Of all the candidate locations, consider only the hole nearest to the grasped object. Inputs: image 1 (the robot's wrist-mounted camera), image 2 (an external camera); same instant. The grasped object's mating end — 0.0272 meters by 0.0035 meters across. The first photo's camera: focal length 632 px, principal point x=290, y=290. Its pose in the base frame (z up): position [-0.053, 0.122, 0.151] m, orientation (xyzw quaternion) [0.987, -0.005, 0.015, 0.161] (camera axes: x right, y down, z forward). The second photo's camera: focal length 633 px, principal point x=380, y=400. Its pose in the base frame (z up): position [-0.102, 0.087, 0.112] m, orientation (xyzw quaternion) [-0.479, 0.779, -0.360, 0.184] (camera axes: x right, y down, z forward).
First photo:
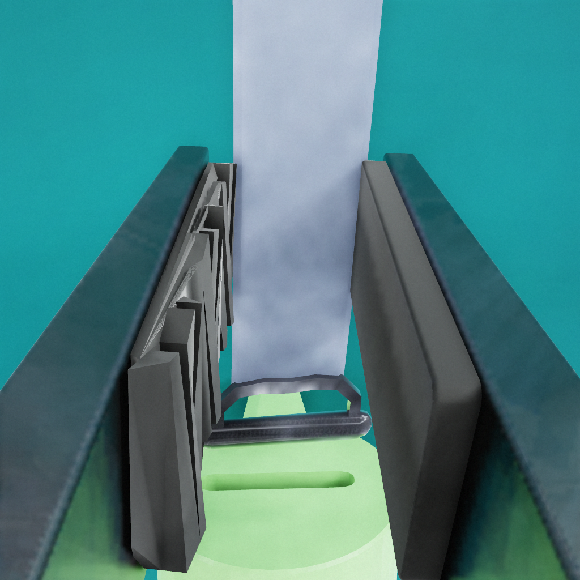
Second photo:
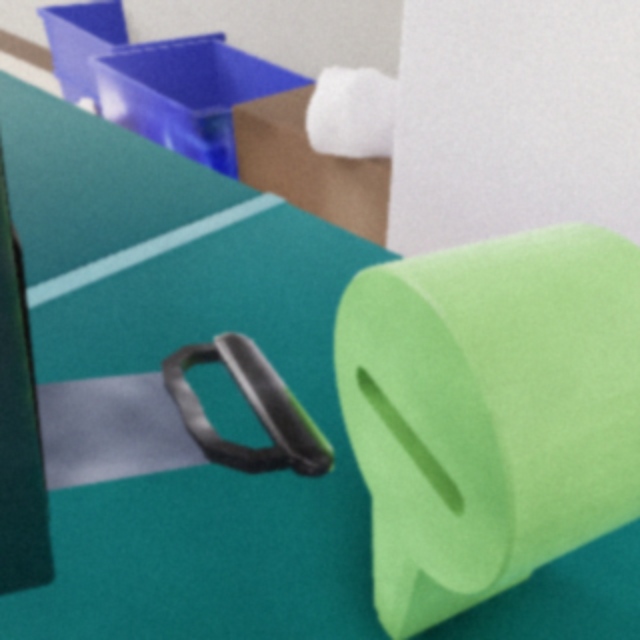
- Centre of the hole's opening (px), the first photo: x=276, y=480
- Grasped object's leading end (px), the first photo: x=285, y=441
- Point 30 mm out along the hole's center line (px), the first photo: x=274, y=328
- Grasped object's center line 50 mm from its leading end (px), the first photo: x=280, y=121
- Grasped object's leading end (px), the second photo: x=287, y=393
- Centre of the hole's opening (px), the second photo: x=404, y=434
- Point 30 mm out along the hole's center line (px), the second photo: x=182, y=512
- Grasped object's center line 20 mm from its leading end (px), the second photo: x=98, y=425
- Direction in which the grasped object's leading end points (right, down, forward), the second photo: [0.85, -0.16, 0.50]
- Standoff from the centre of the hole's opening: 16 mm
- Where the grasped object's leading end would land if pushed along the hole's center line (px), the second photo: x=407, y=358
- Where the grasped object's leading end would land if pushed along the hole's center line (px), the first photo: x=285, y=524

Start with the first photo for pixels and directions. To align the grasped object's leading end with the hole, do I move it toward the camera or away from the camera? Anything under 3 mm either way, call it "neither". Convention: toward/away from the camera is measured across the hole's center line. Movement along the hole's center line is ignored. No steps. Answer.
Away

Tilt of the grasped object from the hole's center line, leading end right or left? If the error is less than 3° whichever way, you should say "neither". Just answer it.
neither

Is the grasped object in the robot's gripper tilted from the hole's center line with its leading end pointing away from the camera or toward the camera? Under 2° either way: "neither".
Away

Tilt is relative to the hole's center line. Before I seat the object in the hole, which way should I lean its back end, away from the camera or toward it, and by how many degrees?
Away from the camera, by 9.6 degrees.

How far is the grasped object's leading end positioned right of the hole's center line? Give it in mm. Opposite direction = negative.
2

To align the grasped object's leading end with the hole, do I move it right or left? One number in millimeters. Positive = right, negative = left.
-2

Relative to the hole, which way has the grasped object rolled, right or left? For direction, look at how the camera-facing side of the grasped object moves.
Right

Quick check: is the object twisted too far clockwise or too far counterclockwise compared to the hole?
counterclockwise
